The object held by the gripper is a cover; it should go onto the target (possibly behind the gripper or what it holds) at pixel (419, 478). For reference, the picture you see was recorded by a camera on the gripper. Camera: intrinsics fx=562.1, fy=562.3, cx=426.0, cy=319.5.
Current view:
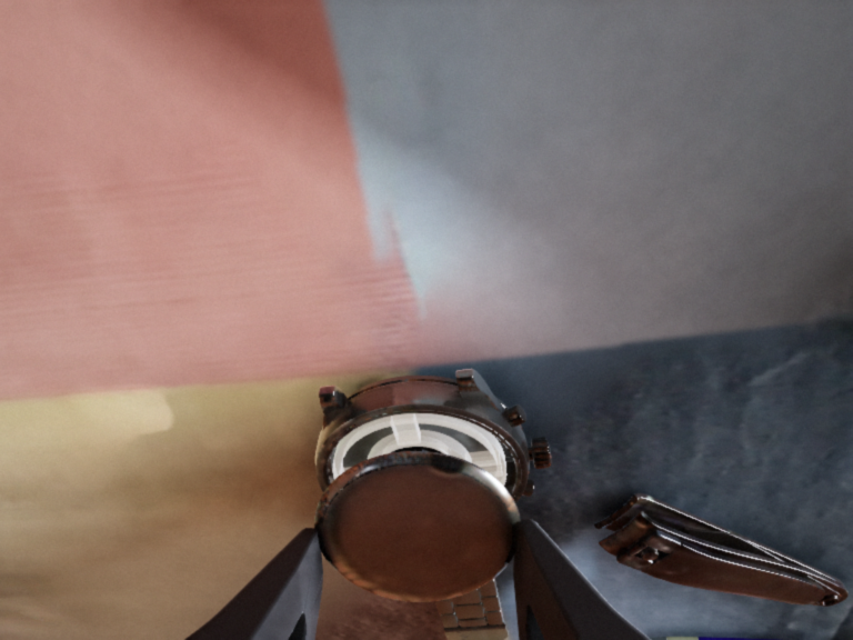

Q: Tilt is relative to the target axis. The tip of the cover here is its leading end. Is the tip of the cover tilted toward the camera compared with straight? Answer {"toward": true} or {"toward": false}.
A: {"toward": false}
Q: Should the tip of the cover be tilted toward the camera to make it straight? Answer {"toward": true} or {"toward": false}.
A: {"toward": true}
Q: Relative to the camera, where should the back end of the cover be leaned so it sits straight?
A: Away from the camera
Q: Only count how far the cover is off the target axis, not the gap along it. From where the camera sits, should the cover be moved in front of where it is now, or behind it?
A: in front
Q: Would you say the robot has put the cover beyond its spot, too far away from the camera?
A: Yes
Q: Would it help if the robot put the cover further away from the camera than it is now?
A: No
